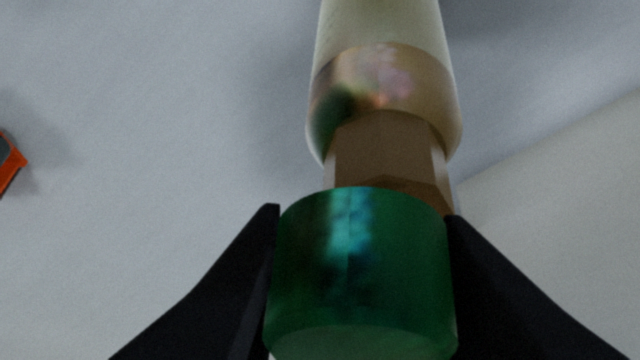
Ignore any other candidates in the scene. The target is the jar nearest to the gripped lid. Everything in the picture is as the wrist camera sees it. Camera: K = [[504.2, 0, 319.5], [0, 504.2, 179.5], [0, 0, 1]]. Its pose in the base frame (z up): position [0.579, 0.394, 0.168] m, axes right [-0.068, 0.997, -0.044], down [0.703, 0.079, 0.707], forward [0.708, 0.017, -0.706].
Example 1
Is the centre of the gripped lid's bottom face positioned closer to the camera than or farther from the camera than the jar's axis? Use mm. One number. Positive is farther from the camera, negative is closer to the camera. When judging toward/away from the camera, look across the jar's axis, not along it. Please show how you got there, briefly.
Leading end at (361, 236), jar at (387, 221)
Gap along the axis ≈ 6.1 mm
Pushed straight on, it lands at (360, 212)
Its miss has a component of 10.1 px closer to the camera
Scale that way ≈ 3.29 px/mm
Offset = 10.1 / 3.29 = 3.1 mm
Answer: -3.1
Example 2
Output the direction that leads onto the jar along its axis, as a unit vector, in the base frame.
[0.00, 0.00, -1.00]
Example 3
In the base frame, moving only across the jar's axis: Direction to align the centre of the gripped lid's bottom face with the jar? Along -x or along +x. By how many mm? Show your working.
Move right ≈ 5.2 mm, along [-0.17, 0.99, 0.00]
Move farther from the camera ≈ 3.1 mm, along [0.99, 0.17, 0.00]
x: 5.2 × -0.17 + 3.1 × 0.99 = 2.2 mm
Answer: +x, 2.2 mm
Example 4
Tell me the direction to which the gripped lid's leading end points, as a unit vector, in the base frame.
[-0.13, 0.00, -0.99]
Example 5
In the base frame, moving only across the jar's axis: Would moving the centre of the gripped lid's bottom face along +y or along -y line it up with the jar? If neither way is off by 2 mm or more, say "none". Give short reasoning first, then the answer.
Move right ≈ 5.2 mm, along [-0.17, 0.99, 0.00]
Move farther from the camera ≈ 3.1 mm, along [0.99, 0.17, 0.00]
y: 5.2 × 0.99 + 3.1 × 0.17 = 5.7 mm
Answer: +y
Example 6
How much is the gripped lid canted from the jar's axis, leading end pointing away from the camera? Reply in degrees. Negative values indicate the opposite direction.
-7
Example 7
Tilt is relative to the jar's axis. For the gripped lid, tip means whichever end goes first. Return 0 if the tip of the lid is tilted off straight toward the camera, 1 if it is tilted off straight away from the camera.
0
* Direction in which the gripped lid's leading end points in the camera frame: [0.05, -0.79, 0.61]
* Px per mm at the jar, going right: 5.0
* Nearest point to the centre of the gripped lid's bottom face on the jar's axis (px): (388, 245)
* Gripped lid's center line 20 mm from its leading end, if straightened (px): (362, 333)
